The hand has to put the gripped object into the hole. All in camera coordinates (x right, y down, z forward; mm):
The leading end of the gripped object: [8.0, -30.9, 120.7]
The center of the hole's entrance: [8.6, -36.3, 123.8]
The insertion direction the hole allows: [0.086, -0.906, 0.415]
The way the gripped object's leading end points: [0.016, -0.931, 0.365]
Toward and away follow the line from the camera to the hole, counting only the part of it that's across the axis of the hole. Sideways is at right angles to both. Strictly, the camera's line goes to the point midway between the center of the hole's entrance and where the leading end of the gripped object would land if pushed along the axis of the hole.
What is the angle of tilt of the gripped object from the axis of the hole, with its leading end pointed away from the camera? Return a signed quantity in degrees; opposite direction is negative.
-3

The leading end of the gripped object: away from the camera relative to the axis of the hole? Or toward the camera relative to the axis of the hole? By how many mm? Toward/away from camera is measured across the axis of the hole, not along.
Toward, 0.6 mm

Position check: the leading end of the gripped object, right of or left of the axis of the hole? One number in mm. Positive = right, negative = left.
0.0

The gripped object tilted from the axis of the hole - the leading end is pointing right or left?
Left
